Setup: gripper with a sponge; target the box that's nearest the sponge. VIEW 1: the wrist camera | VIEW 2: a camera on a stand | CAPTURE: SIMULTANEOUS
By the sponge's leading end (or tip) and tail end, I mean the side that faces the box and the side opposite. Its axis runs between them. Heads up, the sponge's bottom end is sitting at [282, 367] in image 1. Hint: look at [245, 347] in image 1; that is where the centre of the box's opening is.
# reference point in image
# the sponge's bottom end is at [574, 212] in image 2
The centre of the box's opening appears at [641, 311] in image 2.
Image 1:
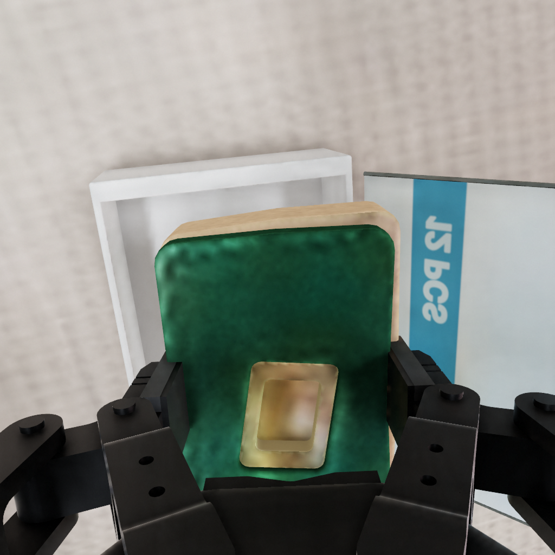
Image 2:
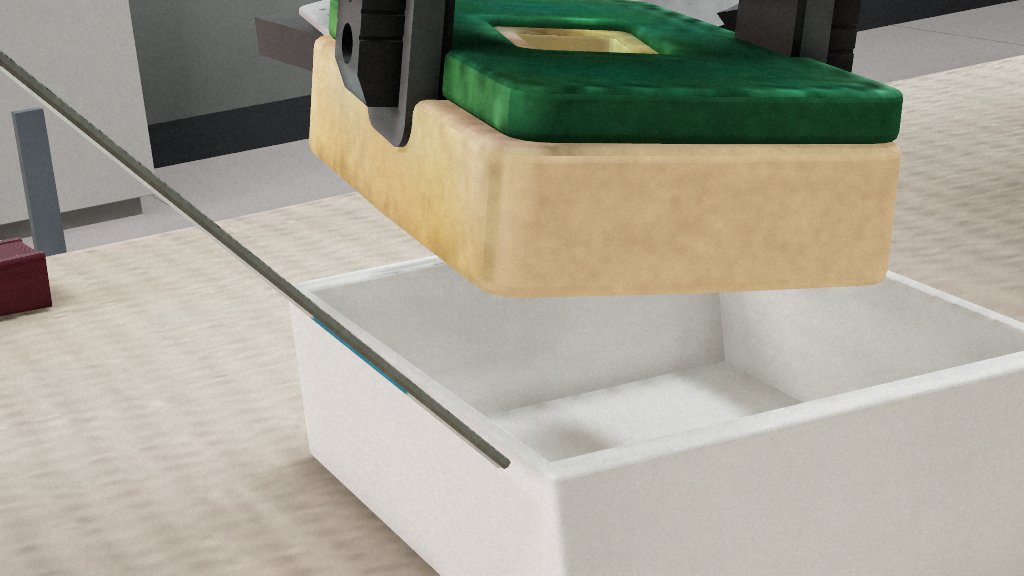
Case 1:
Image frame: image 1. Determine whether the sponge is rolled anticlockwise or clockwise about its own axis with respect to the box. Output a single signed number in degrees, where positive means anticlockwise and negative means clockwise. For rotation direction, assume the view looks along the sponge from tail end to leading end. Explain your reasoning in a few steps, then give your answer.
Across its leading end, its midline runs from [182, 372] to [383, 361]
Matched to the box, that would run from [182, 374] to [383, 360]
So it's rolled about 1° clockwise
=> -1

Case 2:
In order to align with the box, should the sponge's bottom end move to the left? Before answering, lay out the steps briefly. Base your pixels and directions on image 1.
Leading end at [282, 367], box at [245, 347]
Gap along the axis ≈ 19.8 mm
Pushed straight in, it lands at [272, 342]
Its miss has a component of 27.4 px to the right
Scale that way ≈ 2.59 px/mm
Offset = 27.4 / 2.59 = 10.6 mm
=> Yes

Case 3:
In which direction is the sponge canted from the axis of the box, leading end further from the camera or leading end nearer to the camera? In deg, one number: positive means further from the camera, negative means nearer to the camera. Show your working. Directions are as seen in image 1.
If it were straight, the sponge would be seen about 31° from end-on
It's seen about 27° from end-on
Its tail end leans 31 - 27 = 4° nearer to the camera, so its leading end points further from the camera
=> 4

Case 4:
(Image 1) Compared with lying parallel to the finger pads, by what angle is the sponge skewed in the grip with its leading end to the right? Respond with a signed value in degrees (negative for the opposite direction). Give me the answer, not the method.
0

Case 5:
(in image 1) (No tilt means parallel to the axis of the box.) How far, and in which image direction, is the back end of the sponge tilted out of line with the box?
9° to the left

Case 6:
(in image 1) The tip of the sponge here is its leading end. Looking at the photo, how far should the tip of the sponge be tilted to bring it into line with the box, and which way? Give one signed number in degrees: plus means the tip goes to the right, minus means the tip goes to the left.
-9°

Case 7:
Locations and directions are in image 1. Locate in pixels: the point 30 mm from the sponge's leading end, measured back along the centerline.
[284, 415]

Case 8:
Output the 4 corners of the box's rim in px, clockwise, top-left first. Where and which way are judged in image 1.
[100, 201], [349, 177], [354, 457], [156, 494]

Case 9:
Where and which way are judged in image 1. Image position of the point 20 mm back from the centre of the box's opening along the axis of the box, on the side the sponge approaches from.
[252, 373]

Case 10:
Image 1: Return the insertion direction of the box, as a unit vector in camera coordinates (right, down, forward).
[-0.18, -0.32, 0.93]

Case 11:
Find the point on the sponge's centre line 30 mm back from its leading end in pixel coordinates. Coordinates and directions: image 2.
[588, 35]

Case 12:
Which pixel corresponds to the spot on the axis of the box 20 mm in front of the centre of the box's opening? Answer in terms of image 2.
[630, 199]

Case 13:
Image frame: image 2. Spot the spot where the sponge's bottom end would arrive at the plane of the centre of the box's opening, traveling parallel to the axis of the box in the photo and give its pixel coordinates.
[586, 323]

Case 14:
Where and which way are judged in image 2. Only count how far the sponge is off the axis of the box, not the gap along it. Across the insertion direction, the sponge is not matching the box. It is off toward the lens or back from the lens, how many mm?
Toward the lens, 4.4 mm.

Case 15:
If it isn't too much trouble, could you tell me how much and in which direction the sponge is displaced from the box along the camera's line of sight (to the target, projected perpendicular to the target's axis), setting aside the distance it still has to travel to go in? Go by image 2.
4.4 mm toward the camera

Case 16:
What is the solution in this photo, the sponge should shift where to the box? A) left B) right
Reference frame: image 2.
B

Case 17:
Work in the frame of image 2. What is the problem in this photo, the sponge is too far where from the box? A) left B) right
A
